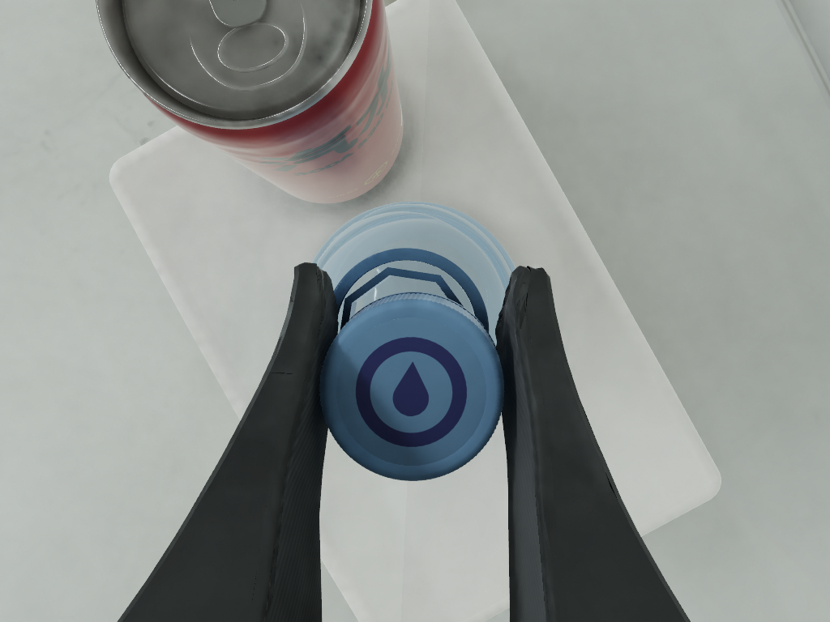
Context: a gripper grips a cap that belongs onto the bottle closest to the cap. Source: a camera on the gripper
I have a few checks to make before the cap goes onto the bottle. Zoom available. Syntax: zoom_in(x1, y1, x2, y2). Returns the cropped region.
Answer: zoom_in(280, 140, 640, 500)
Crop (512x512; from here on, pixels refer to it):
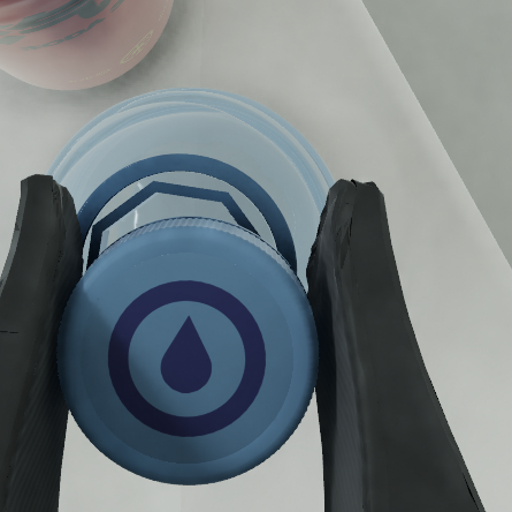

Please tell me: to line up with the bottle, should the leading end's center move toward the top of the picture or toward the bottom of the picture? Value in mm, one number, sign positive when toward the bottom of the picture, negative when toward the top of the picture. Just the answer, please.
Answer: -7.6

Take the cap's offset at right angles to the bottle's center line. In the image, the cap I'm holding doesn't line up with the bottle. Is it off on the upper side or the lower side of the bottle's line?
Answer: lower

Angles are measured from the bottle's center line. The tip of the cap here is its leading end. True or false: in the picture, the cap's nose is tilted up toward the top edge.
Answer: True

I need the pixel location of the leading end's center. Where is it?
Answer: (191, 338)

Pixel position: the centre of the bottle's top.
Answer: (176, 276)

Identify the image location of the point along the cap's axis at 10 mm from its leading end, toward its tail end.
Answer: (187, 353)

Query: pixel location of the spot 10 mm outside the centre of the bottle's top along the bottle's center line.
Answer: (173, 282)

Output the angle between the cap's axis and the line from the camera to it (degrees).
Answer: 10°

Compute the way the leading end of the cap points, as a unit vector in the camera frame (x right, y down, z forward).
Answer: [0.04, -0.09, 1.00]

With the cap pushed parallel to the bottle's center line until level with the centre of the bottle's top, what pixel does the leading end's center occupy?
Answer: (191, 335)

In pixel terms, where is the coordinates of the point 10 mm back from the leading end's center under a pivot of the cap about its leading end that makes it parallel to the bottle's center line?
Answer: (189, 349)

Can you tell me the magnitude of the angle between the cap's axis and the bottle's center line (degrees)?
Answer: 3°

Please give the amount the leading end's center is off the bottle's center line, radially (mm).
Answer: 7.9 mm
